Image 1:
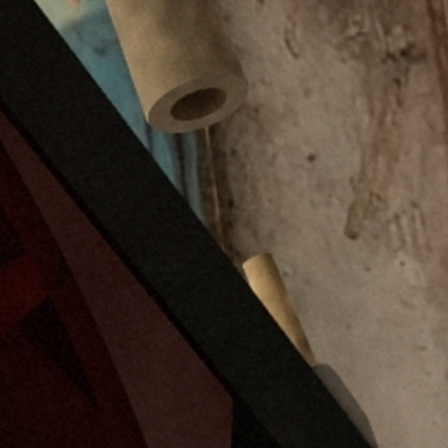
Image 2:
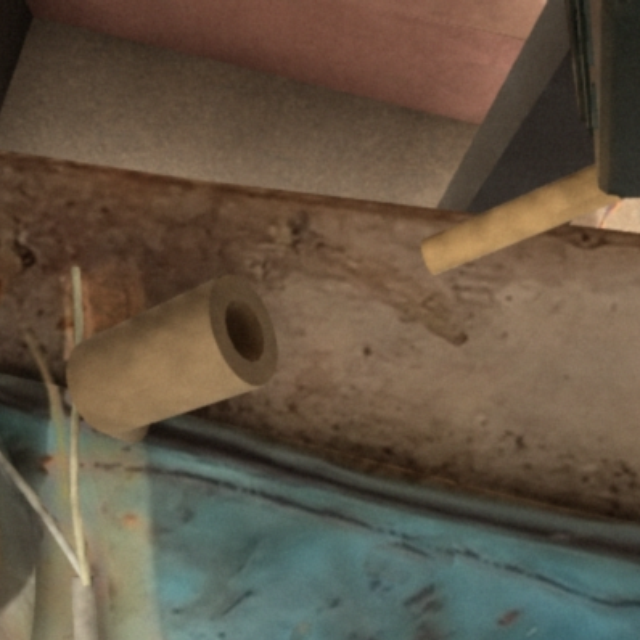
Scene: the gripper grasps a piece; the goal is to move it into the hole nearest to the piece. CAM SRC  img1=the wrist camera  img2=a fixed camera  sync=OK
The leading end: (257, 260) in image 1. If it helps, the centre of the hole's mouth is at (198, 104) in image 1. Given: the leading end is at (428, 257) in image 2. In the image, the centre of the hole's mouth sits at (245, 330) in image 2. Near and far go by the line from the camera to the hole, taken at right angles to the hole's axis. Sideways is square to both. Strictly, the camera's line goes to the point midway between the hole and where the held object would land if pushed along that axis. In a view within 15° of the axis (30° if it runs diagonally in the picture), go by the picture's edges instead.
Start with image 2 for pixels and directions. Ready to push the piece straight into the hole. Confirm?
Yes. It's lined up and straight, so guide it straight in.
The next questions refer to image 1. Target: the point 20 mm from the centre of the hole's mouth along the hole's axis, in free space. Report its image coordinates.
(240, 215)
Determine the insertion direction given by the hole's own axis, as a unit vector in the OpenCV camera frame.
[-0.35, -0.83, 0.43]
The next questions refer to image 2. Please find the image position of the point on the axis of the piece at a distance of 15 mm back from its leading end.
(564, 200)
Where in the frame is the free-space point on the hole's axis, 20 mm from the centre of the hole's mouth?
(372, 280)
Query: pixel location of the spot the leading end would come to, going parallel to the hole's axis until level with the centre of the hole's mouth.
(245, 330)
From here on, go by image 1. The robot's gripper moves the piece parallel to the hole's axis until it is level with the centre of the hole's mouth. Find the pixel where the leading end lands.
(199, 104)
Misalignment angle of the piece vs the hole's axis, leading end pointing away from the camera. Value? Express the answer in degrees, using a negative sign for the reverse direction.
0
